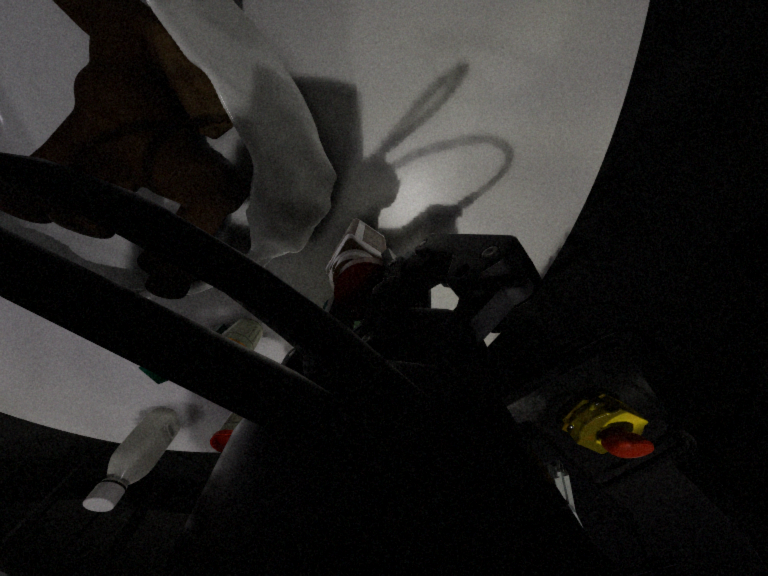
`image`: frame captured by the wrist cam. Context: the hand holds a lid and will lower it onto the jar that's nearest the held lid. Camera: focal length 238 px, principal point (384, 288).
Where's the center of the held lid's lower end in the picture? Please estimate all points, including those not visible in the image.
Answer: (366, 286)
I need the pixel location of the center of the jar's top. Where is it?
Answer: (353, 279)
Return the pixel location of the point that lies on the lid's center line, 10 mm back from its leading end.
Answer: (366, 291)
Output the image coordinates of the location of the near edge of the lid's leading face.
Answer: (370, 256)
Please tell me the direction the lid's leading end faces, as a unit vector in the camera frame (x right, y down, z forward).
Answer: [-0.05, -0.38, 0.92]
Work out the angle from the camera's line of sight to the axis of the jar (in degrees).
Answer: 25
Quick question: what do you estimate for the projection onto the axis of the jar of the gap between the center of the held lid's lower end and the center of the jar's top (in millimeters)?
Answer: 10.7
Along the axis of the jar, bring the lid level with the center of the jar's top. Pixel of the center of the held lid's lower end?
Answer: (366, 280)
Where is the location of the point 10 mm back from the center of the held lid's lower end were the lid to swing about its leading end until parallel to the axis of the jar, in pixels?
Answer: (366, 292)
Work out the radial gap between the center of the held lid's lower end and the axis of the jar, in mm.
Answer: 9.9
